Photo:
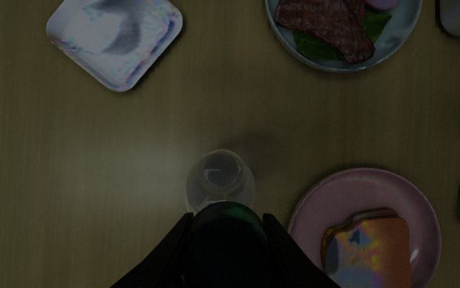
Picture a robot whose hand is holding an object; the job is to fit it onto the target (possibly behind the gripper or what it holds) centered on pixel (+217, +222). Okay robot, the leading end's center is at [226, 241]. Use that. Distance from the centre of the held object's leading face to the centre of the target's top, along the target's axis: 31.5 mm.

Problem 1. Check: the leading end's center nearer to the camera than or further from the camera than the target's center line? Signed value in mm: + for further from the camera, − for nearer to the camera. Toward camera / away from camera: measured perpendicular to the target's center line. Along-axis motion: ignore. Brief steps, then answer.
Leading end at [226, 241], target at [217, 222]
Gap along the axis ≈ 31.5 mm
Pushed straight on, it lands at [225, 215]
Its miss has a component of 7.1 px nearer to the camera
Scale that way ≈ 1.9 px/mm
Offset = 7.1 / 1.9 = 3.7 mm
Final answer: -3.7

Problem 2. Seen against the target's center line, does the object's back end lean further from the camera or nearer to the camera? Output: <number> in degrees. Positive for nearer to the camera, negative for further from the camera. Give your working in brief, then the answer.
Leading end at [226, 241]
10 mm back along its center line: [226, 253]
If it were straight, that would be at [226, 254]
The difference has a component of 0.3 px nearer to the camera
At about 2.83 px/mm, that's 0.3 / 2.83 = 0.1 mm
Its back end leans asin(0.1 / 10) = 1° that way, so its leading end points further from the camera
Final answer: +1

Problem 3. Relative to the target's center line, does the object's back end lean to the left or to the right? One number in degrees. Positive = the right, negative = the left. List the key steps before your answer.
Leading end at [226, 241]
10 mm back along its center line: [226, 253]
If it were straight, that would be at [226, 254]
The difference has a component of 0.2 px to the left
At about 2.85 px/mm, that's 0.2 / 2.85 = 0.1 mm
Its back end leans asin(0.1 / 10) = 1° that way, so its leading end points to the right
Final answer: -1

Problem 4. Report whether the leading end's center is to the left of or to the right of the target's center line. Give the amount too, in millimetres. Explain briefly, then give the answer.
Leading end at [226, 241], target at [217, 222]
Gap along the axis ≈ 31.5 mm
Pushed straight on, it lands at [225, 215]
Its miss has a component of 7.6 px to the right
Scale that way ≈ 1.91 px/mm
Offset = 7.6 / 1.91 = 4.0 mm
Final answer: 4.0 mm right
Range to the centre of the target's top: 13.2 cm
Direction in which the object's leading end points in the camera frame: [-0.02, -0.01, 1.00]
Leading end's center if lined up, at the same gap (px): [216, 251]
